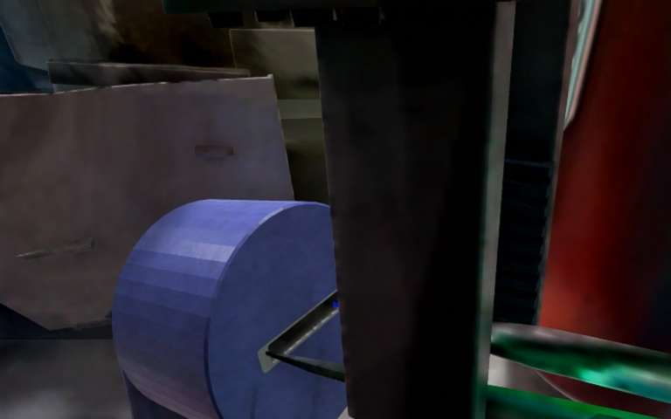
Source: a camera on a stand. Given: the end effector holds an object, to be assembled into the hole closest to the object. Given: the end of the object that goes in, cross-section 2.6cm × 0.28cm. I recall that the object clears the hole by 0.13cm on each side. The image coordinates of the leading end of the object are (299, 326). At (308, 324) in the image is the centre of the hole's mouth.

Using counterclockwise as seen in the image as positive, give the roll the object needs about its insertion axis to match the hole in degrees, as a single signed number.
2
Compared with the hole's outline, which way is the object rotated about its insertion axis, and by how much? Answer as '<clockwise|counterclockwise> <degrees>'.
clockwise 2
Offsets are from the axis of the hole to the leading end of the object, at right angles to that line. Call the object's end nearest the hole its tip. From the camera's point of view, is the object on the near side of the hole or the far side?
The near side.
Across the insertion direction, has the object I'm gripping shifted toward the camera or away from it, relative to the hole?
It has shifted toward the camera.
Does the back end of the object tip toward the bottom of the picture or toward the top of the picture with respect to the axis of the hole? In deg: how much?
0°
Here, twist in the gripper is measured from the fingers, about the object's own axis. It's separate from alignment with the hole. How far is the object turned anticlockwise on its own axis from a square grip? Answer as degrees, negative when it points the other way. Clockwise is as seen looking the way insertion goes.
-1
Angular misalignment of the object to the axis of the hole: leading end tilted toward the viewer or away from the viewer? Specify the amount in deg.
Toward, 1°
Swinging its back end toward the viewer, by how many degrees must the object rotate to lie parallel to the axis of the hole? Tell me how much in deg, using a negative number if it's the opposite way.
1
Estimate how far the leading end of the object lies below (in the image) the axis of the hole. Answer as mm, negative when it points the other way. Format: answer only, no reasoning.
1
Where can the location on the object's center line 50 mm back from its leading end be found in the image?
(491, 370)
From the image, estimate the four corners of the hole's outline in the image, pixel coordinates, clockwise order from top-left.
(267, 346), (338, 289), (343, 306), (272, 364)
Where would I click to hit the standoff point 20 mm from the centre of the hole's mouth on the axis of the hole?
(370, 338)
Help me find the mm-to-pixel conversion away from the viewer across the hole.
2.5
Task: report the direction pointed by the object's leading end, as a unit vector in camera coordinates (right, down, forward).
[-0.78, -0.03, 0.63]
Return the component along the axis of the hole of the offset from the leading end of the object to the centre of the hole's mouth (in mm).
1 mm
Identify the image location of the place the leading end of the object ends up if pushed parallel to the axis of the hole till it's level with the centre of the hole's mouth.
(295, 325)
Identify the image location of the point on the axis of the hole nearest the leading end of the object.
(311, 325)
